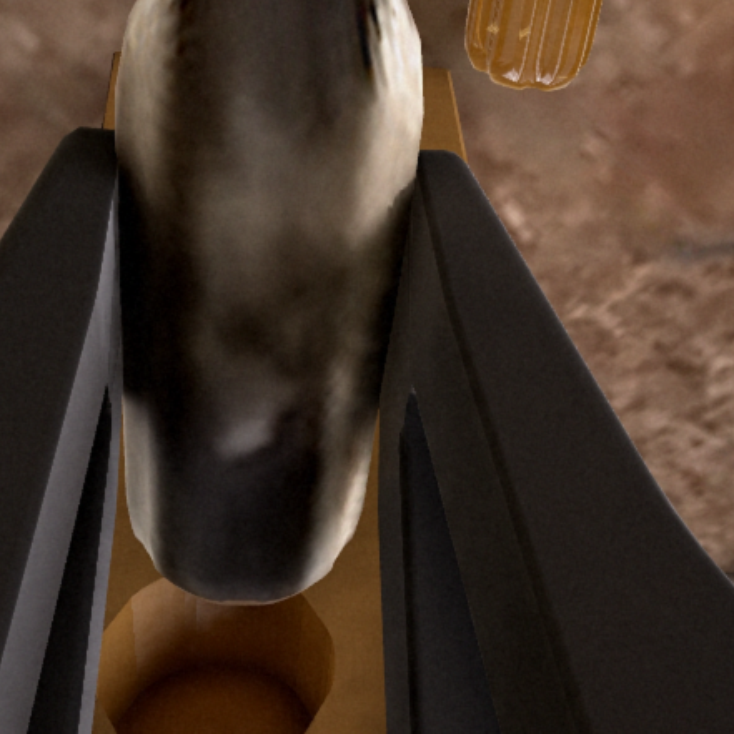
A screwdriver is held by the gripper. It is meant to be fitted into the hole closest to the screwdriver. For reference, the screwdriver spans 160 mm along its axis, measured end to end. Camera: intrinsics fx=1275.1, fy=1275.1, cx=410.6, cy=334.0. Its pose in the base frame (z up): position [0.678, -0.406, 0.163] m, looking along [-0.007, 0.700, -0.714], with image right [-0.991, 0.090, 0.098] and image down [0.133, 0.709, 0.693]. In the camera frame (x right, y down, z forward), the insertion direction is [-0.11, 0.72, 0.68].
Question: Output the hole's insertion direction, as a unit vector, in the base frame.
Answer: [0.20, 0.98, 0.00]
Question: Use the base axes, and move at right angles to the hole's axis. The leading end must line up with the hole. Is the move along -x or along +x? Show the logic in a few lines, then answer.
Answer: Move right ≈ -2.2 mm, along [-0.98, 0.20, 0.01]
Move to the far side ≈ -0.5 mm, along [-0.01, 0.00, -1.00]
x: -2.2 × -0.98 + -0.5 × -0.01 = 2.2 mm
Answer: +x
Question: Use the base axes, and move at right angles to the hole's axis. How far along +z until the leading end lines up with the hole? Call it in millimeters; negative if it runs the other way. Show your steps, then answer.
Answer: Move right ≈ -2.2 mm, along [-0.98, 0.20, 0.01]
Move to the far side ≈ -0.5 mm, along [-0.01, 0.00, -1.00]
z: -2.2 × 0.01 + -0.5 × -1.0 = 0.5 mm
Answer: +0.5
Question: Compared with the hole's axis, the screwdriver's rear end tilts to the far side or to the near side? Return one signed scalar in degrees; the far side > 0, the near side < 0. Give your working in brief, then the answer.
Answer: Leading end at x=244, y=538
30 mm back along its center line: x=257, y=250
If it were straight, that would be at x=253, y=252
The difference has a component of 1.3 px to the far side
At about 10.07 px/mm, that's 1.3 / 10.07 = 0.1 mm
Its rear end leans asin(0.1 / 30) = 0° that way
Answer: 0
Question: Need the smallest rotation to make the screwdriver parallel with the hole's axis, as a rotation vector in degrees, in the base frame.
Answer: [0, 0, 1]
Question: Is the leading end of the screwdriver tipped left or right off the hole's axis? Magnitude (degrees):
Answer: 1° left
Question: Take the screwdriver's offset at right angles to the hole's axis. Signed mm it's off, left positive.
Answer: -2.2 mm
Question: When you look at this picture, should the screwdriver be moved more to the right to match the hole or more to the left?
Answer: left
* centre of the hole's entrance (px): x=215, y=661
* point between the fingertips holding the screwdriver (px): x=263, y=196
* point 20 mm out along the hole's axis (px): x=216, y=522
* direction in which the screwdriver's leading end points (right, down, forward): [-0.12, 0.72, 0.68]
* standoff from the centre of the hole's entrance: 17.3 mm
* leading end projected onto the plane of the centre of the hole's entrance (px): x=240, y=656
